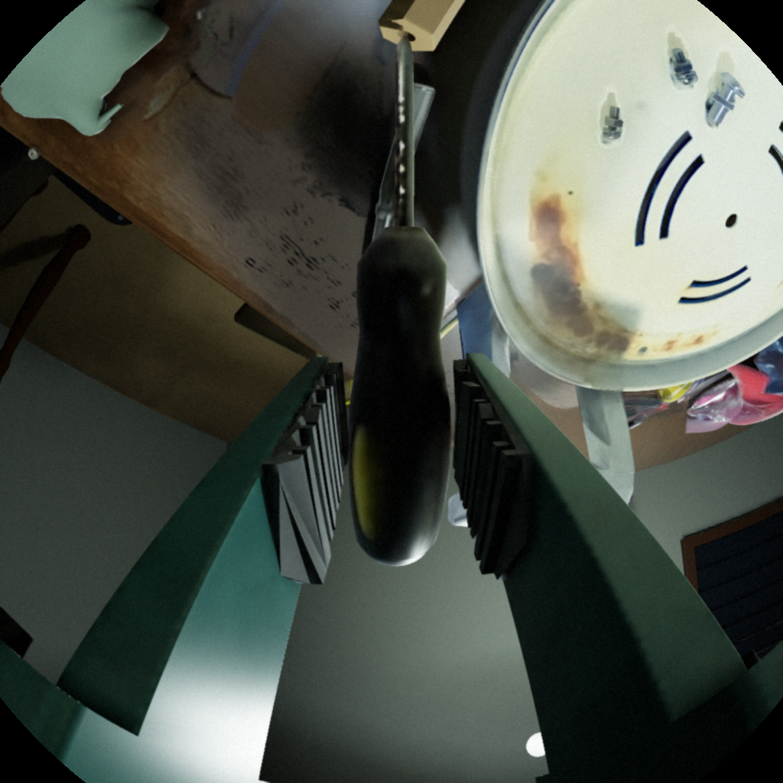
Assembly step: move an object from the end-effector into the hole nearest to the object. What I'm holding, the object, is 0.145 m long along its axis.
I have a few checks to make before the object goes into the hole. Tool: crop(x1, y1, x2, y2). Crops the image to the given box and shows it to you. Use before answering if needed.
crop(300, 0, 460, 160)
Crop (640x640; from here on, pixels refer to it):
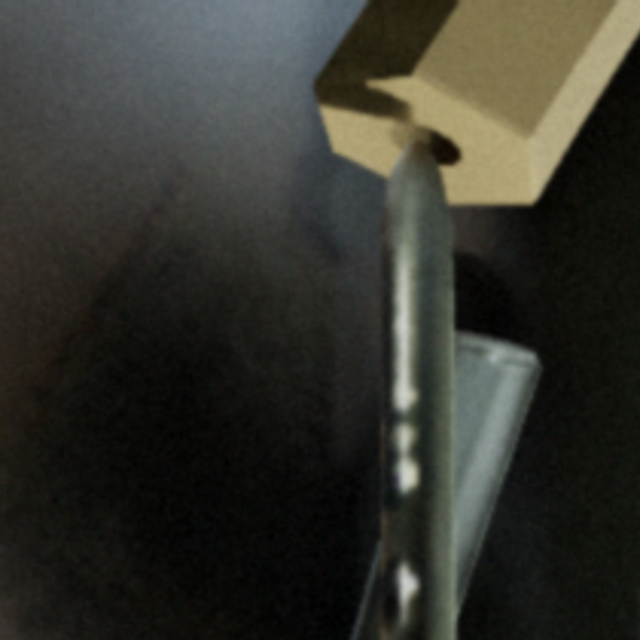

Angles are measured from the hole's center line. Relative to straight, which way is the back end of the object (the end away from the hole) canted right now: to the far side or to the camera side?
Camera side

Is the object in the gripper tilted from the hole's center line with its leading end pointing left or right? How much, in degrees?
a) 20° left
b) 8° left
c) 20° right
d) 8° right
a

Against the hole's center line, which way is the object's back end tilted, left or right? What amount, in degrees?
20° right

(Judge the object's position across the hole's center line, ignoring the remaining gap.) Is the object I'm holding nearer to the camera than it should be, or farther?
It's nearer than it should be.

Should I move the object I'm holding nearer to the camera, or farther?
I should move it farther.

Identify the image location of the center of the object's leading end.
(416, 144)

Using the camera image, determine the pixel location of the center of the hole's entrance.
(425, 144)

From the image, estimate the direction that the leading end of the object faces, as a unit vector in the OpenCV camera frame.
[0.02, -0.94, -0.35]

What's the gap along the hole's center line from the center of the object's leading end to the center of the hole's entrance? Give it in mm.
3 mm

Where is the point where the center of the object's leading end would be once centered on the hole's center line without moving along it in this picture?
(408, 170)

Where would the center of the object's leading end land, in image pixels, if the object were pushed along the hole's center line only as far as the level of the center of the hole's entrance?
(433, 117)
